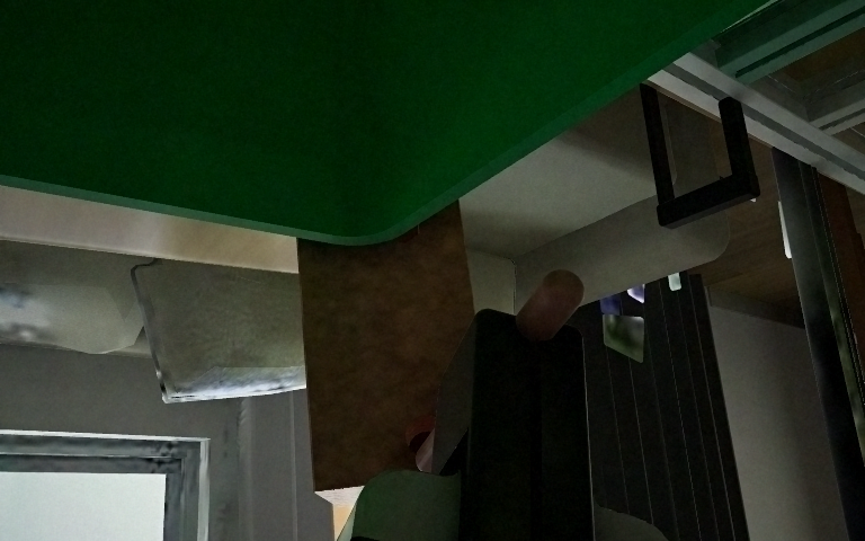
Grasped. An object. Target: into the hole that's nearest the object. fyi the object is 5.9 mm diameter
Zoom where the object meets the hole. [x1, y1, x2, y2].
[310, 341, 510, 541]
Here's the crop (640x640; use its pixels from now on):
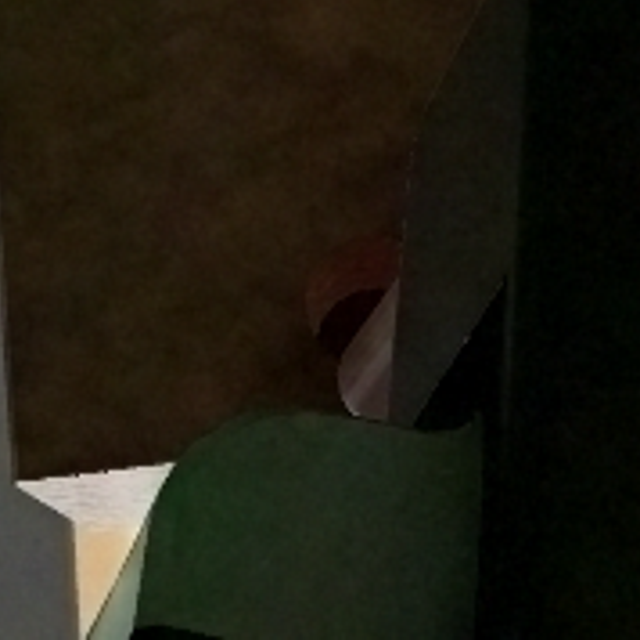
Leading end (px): x=377, y=389
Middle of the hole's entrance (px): x=373, y=302
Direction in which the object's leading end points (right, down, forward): [-0.28, 0.54, 0.79]
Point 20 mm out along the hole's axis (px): x=372, y=248
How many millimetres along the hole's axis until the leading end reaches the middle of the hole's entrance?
Hard to tell from nearly end-on: probably 0 to 11 mm. A look from the side would help.
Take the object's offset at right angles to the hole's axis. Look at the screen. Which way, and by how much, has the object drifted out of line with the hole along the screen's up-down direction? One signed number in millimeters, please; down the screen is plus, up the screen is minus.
+5.5 mm
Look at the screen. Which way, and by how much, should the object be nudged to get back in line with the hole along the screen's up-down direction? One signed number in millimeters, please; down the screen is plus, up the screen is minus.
-5.5 mm
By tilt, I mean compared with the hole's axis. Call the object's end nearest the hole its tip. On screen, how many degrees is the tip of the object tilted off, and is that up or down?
14.1°, down
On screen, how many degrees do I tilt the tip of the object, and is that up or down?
14.1°, up
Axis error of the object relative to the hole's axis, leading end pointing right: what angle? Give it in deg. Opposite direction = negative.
-16.2
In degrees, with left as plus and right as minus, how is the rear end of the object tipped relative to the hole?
-16.2°
